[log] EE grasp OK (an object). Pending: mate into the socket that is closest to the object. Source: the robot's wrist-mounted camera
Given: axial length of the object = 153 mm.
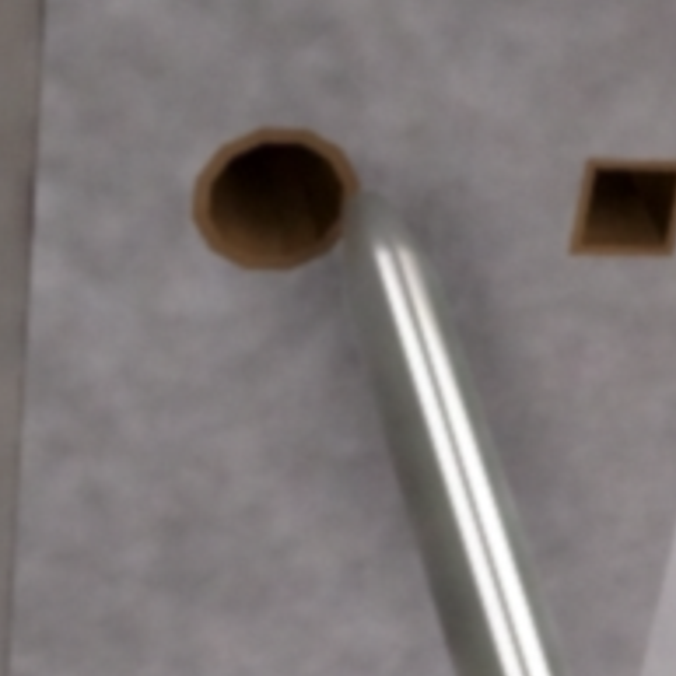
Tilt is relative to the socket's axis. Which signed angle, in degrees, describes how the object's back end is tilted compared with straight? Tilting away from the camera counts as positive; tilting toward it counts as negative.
+10°
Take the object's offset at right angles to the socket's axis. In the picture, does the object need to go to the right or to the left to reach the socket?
It needs to go to the left.
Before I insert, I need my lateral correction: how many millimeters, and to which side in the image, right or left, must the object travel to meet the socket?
4.3 mm, left
